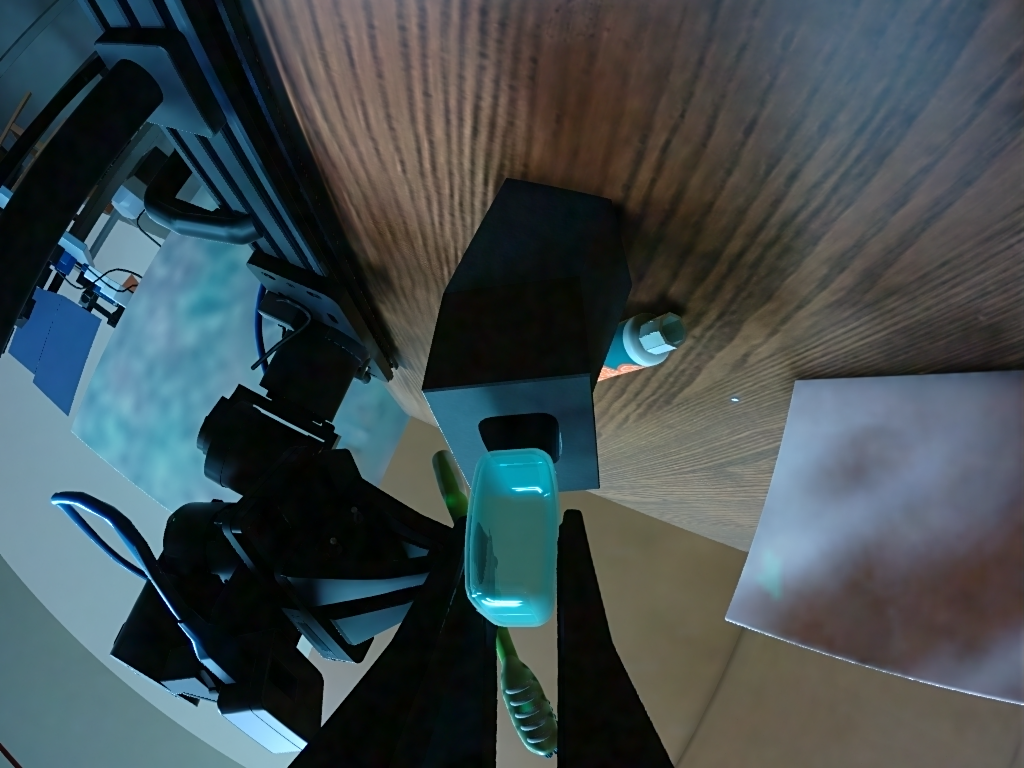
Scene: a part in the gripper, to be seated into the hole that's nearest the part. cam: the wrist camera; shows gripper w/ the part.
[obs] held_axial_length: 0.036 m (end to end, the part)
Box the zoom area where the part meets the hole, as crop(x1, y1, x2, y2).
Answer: crop(290, 300, 630, 640)
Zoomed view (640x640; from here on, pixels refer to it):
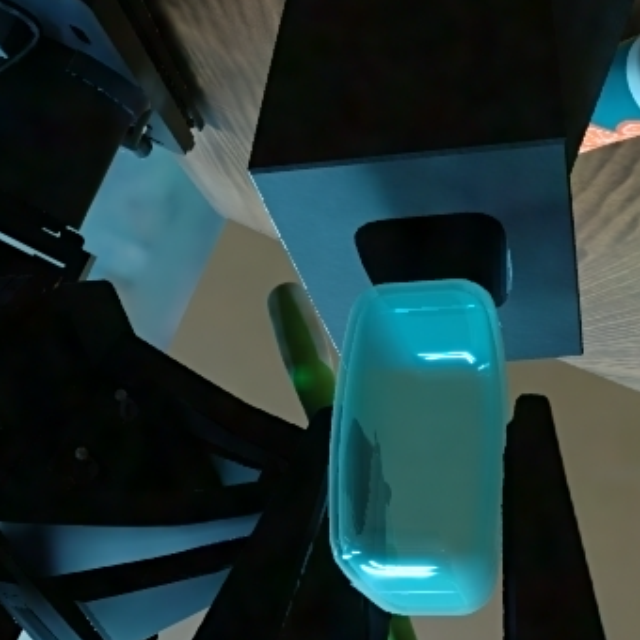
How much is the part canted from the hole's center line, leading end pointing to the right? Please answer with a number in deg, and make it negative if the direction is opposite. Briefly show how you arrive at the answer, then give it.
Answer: Leading end at (434, 320)
30 mm back along its center line: (422, 547)
If it were straight, that would be at (426, 549)
The difference has a component of 4.0 px to the left
At about 9.22 px/mm, that's 4.0 / 9.22 = 0.4 mm
Its rear end leans asin(0.4 / 30) = 1° that way, so its leading end points to the right
So: 1
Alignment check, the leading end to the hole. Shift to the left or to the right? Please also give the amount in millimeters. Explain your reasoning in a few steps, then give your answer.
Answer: Leading end at (434, 320), hole at (438, 269)
Gap along the axis ≈ 10.5 mm
Pushed straight in, it lands at (436, 253)
Its miss has a component of 2.4 px to the left
Scale that way ≈ 7.45 px/mm
Offset = 2.4 / 7.45 = 0.3 mm
So: 0.3 mm right
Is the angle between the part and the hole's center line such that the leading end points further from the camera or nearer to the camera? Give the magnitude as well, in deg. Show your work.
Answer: If it were straight, the part would be seen about 58° from end-on
It's seen about 57° from end-on
Its rear end leans 58 - 57 = 1° nearer to the camera, so its leading end points further from the camera
So: 1 degree further
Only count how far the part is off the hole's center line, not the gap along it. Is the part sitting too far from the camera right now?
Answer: No
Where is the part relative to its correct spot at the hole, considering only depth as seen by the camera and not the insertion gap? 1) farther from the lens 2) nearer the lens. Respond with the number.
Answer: 2
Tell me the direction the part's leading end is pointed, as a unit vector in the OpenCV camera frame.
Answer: [0.05, -0.72, 0.69]
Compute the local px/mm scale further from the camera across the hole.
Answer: 4.2
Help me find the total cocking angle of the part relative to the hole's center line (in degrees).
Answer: 1
